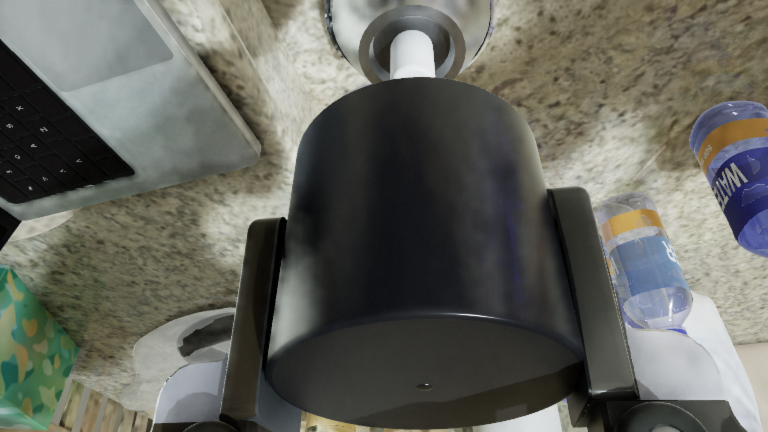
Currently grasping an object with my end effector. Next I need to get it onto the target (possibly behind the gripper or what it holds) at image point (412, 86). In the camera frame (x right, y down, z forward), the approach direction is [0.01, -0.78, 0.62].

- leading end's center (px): (415, 172)
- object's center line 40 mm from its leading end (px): (422, 347)
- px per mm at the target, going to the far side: 3.1
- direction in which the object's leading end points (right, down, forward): [0.01, -0.80, 0.60]
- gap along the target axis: 34 mm
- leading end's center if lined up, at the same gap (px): (415, 184)
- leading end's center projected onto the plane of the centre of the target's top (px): (412, 74)
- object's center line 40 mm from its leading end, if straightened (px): (421, 345)
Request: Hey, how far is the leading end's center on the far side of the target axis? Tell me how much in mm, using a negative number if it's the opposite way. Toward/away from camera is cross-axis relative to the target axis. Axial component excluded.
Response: -4
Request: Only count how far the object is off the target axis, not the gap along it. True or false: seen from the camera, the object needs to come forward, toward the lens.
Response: False
